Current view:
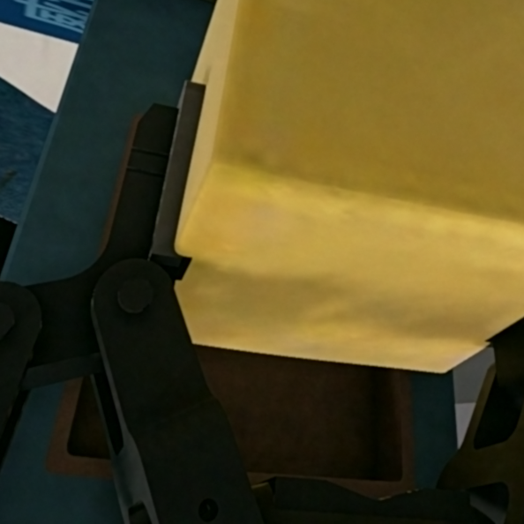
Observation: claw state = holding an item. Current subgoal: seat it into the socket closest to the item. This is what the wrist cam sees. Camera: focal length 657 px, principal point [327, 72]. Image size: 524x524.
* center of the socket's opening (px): [264, 294]
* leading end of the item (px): [306, 217]
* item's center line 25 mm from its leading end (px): [340, 166]
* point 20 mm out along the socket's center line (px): [295, 269]
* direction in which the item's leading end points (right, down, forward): [-0.33, 0.62, 0.71]
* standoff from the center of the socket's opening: 0.0095 m
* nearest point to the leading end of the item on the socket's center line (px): [278, 283]
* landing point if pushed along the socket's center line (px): [292, 230]
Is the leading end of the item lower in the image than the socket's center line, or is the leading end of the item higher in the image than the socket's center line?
higher
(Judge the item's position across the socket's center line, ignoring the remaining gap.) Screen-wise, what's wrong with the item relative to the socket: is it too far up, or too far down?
It's too far up on the screen.
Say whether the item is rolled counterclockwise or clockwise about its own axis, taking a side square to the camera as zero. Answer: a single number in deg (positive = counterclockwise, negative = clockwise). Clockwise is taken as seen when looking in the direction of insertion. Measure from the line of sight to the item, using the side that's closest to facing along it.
28.0
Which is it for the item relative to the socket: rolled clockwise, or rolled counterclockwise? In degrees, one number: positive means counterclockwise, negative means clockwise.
-0.4
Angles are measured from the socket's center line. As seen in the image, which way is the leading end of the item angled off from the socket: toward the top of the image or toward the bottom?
bottom
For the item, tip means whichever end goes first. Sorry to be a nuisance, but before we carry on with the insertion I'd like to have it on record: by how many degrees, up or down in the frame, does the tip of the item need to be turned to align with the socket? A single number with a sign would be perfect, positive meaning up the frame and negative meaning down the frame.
+5.6°
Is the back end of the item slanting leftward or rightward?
It slants leftward.
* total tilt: 7.6 deg
